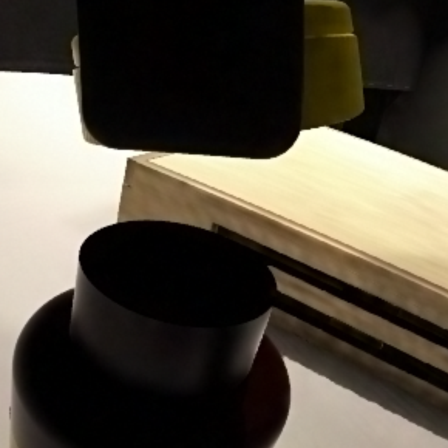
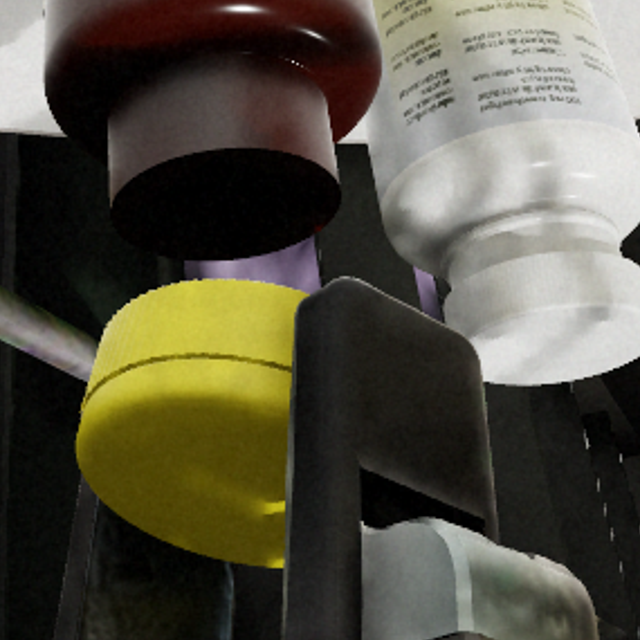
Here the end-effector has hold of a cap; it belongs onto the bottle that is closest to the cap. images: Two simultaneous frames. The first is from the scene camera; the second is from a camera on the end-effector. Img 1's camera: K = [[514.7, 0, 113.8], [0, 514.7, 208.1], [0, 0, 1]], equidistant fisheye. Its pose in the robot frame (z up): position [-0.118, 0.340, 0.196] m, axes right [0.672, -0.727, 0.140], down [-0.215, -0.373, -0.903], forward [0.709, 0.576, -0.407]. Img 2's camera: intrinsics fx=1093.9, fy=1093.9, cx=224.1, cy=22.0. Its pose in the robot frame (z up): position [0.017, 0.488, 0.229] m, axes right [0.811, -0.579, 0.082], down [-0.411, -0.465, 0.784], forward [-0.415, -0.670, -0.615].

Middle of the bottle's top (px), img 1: [179, 265]
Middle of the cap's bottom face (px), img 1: [223, 118]
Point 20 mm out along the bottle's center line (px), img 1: [206, 145]
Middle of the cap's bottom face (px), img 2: [257, 379]
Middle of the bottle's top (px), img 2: [226, 209]
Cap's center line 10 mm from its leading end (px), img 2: [244, 453]
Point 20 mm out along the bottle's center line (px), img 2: [239, 349]
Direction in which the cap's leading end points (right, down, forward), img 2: [0.17, -0.63, 0.76]
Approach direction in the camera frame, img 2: [-0.08, -0.78, 0.62]
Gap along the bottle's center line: 24.1 mm
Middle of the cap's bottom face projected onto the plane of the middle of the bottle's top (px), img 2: [239, 207]
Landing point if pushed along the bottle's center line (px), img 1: [190, 264]
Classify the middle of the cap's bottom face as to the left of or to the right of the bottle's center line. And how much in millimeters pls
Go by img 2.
Right, 1.8 mm
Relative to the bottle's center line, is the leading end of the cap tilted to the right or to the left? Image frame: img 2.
Right
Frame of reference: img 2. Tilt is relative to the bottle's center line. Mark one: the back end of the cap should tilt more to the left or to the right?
right
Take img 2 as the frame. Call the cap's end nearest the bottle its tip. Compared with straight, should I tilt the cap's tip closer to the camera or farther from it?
Closer to the camera.
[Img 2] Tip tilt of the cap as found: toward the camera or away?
As found, the tip is tilted 13° away from the camera.
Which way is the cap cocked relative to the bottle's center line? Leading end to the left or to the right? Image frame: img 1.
Right
